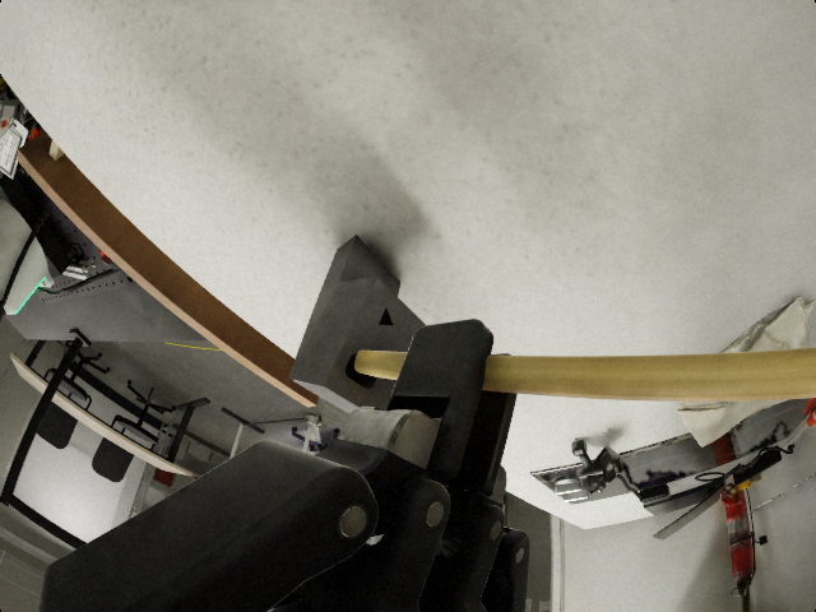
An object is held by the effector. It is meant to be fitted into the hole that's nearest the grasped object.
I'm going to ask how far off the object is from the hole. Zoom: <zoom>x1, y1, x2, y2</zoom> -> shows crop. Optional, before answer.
<zoom>290, 300, 420, 430</zoom>
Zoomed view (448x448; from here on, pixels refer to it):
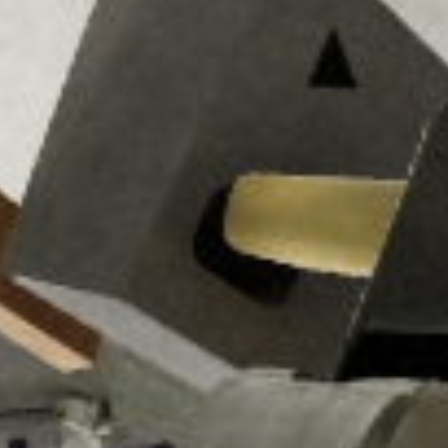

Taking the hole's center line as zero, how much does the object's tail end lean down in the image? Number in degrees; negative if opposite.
0.0

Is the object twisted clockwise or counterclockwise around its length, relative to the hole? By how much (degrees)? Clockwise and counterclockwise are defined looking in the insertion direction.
15.9° counterclockwise

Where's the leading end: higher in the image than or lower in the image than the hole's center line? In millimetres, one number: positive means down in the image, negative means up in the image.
-3
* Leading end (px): (266, 220)
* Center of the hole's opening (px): (251, 248)
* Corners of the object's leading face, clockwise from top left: (226, 170), (318, 198), (304, 267), (210, 243)
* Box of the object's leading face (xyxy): [210, 170, 318, 267]
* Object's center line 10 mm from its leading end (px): (329, 226)
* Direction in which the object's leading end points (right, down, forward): [-0.69, 0.06, 0.72]
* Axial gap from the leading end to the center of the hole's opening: 2 mm
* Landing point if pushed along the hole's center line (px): (254, 219)
